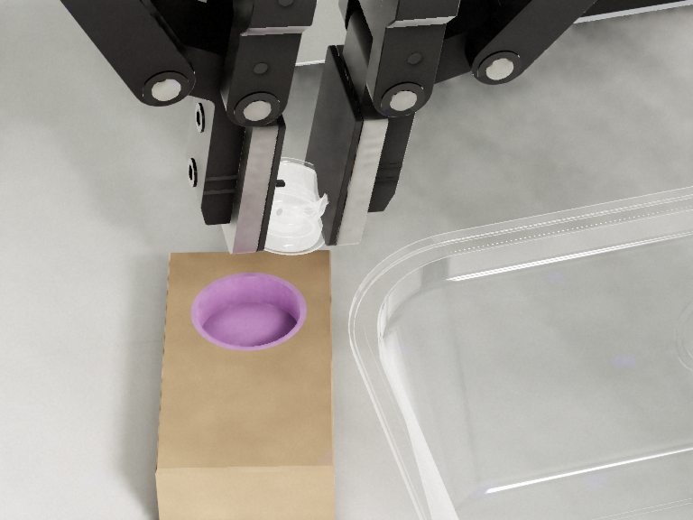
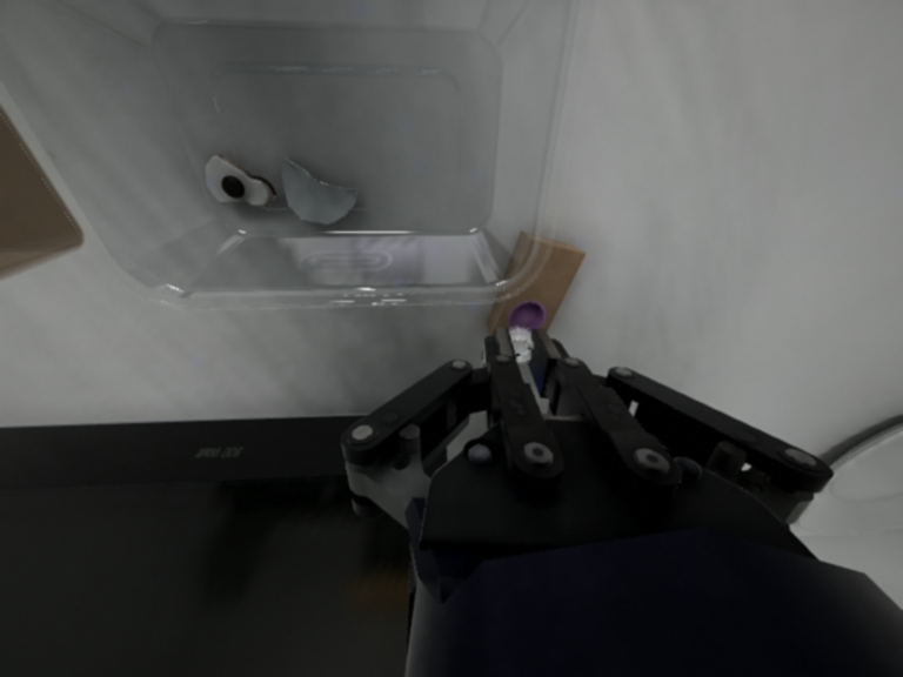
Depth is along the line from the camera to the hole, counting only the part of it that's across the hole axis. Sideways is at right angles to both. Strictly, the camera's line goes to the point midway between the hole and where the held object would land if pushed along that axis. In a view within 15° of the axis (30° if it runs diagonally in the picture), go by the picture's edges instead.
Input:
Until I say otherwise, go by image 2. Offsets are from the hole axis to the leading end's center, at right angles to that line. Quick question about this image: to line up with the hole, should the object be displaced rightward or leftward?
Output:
It should be displaced rightward.
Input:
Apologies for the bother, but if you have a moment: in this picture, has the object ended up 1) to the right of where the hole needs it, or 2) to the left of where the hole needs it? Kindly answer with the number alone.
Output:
2
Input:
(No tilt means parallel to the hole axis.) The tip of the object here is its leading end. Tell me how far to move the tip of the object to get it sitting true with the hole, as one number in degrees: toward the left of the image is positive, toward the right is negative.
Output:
12°
